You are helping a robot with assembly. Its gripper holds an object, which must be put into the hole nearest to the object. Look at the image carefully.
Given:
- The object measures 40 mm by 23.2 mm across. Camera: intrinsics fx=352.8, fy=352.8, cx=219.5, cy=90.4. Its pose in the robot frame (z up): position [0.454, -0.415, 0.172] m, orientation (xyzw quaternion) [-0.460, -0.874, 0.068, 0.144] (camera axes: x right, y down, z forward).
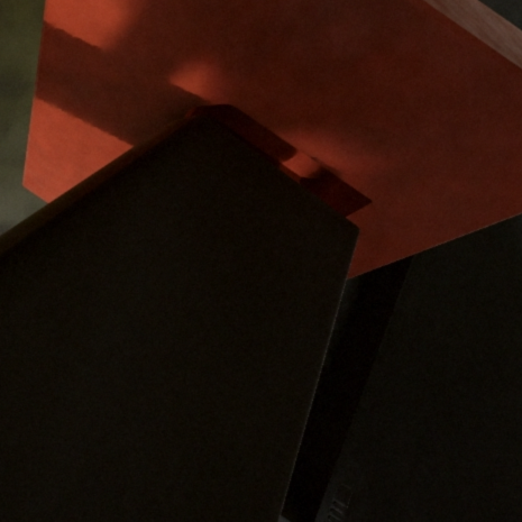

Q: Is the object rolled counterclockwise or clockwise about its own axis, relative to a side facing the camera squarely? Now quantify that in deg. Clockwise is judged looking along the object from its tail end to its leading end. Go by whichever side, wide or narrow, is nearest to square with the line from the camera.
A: counterclockwise, 4.6°

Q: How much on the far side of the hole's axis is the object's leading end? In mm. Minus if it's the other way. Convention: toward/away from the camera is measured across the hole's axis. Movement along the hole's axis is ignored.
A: -2.1

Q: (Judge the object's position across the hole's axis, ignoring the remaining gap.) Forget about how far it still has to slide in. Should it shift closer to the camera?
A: No
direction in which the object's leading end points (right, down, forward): [0.50, -0.34, 0.80]

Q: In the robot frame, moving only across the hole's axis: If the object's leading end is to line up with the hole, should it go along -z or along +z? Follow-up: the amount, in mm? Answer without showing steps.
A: -z, 1.3 mm
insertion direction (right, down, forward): [0.37, -0.55, 0.75]
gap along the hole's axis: 9.2 mm

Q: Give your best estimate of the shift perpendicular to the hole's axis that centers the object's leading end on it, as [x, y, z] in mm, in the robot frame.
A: [0.7, 2.5, -1.3]
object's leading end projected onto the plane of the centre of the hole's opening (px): (253, 161)
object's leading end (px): (239, 194)

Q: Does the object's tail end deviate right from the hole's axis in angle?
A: no

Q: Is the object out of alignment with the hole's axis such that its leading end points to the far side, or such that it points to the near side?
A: far side
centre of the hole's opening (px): (259, 171)
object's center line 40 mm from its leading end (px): (71, 404)

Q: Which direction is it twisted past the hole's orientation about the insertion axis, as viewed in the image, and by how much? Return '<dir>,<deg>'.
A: counterclockwise,9.8

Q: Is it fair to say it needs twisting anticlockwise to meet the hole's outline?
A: No
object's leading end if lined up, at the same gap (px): (246, 204)
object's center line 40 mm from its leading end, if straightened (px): (124, 463)
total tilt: 14.9°
